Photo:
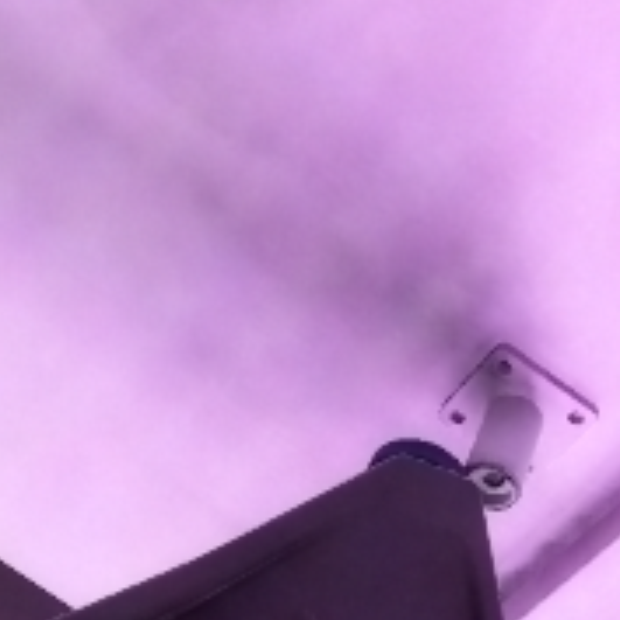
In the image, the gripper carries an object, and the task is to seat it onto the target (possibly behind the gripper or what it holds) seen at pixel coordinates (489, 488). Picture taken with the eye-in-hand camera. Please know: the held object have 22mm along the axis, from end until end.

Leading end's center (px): (421, 479)
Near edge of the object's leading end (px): (436, 441)
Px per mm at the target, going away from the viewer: 5.5
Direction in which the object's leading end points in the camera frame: [0.28, -0.49, 0.82]
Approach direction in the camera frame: [0.28, -0.51, 0.81]
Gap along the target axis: 2.2 mm
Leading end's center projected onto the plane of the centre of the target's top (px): (426, 468)

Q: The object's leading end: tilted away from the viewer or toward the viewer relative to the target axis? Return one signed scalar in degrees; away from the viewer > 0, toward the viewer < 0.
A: 1
